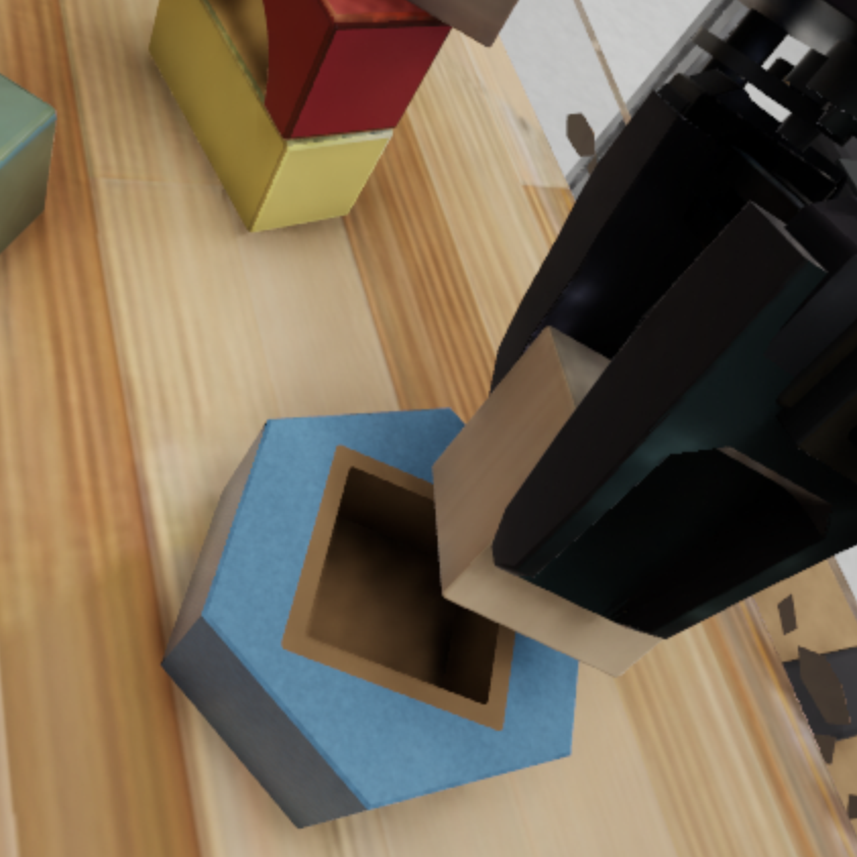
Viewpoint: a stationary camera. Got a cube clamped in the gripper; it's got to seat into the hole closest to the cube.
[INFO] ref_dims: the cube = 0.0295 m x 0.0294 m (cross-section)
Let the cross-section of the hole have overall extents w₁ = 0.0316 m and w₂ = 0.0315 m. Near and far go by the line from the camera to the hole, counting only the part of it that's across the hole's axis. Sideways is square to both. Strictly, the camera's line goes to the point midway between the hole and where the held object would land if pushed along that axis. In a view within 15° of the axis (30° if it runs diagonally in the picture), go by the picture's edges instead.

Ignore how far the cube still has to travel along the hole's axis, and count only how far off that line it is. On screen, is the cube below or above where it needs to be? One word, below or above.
below

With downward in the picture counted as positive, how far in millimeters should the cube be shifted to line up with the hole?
-6.9 mm

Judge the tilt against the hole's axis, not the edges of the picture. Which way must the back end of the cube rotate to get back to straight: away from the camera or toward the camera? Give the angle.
Toward the camera, 22°

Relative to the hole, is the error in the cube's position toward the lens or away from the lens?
Away from the lens

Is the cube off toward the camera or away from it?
away

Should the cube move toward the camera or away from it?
toward

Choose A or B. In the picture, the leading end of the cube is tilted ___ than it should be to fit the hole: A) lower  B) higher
A

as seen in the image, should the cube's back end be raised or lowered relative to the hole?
it should be lowered.
